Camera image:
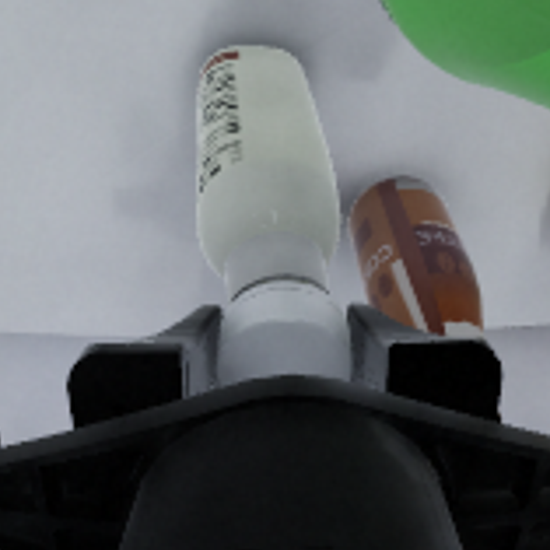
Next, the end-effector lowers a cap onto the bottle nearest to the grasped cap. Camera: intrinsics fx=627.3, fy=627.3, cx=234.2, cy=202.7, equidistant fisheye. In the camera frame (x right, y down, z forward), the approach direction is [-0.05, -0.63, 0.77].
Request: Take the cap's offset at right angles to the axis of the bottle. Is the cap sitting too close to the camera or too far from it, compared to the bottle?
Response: Too close
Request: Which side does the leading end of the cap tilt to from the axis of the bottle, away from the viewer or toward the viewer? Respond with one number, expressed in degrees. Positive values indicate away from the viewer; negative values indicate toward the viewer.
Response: 16
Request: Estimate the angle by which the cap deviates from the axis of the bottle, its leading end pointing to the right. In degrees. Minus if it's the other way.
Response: 4
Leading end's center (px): (284, 336)
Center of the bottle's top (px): (280, 310)
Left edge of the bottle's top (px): (228, 317)
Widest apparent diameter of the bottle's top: 105 px
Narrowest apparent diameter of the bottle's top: 68 px
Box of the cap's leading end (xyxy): [219, 281, 349, 385]
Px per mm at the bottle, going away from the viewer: 2.0
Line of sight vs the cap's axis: 36°
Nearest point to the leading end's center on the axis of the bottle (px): (284, 344)
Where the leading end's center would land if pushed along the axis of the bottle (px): (279, 303)
